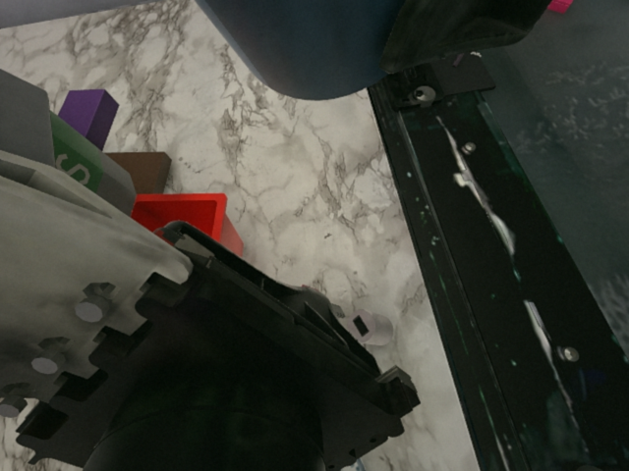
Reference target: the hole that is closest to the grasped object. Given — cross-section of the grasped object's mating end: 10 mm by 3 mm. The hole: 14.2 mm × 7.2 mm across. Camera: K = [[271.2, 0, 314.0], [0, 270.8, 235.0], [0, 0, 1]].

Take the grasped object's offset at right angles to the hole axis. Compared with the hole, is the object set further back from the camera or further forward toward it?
Further forward
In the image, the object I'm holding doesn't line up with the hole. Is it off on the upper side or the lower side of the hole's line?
upper
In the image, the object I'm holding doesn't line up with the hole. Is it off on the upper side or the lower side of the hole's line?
upper
